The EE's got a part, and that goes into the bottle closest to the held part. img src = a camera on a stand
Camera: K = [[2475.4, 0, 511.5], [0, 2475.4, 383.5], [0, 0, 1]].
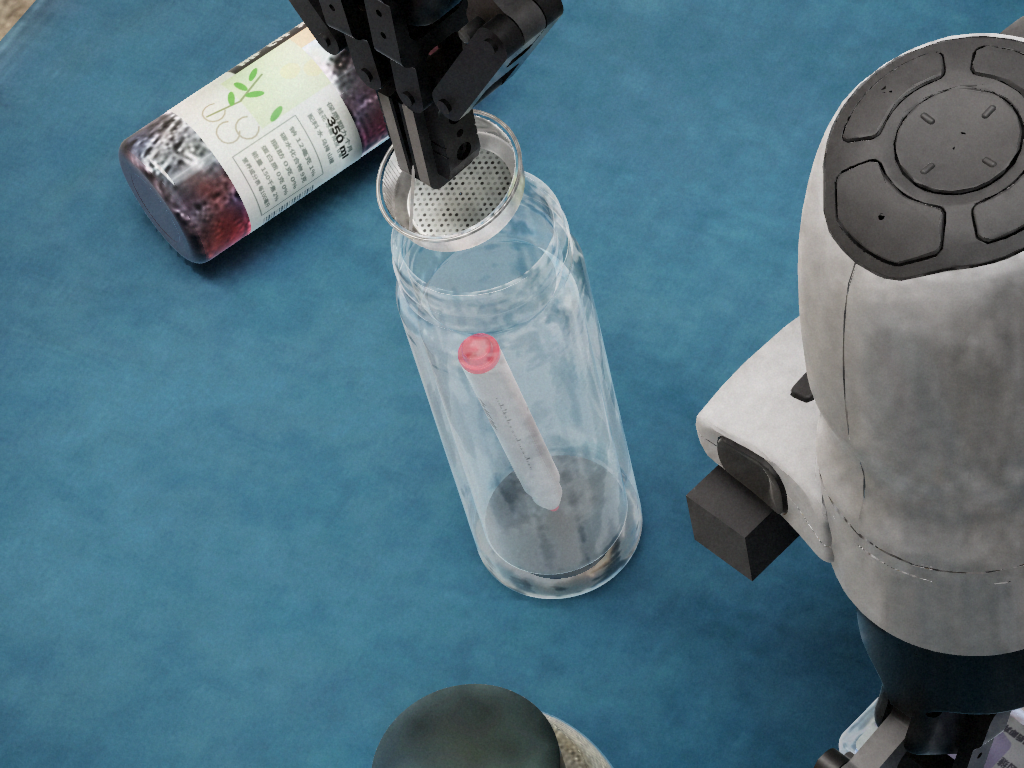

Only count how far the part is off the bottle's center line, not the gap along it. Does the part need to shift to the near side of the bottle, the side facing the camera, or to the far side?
near

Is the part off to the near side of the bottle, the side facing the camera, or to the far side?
far

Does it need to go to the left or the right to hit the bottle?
right

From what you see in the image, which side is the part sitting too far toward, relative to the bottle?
The left

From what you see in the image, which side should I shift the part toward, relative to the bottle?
The right

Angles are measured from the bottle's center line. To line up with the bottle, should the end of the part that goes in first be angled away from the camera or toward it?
toward

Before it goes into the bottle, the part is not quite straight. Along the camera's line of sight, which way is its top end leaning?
Toward the camera

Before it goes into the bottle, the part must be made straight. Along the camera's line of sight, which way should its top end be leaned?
Away from the camera

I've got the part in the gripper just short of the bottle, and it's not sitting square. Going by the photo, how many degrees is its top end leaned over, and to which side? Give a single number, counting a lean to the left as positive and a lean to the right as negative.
10°

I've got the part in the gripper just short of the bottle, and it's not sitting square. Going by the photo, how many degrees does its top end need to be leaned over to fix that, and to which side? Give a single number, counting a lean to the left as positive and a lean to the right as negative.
-10°

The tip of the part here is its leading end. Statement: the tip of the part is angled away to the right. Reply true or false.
true
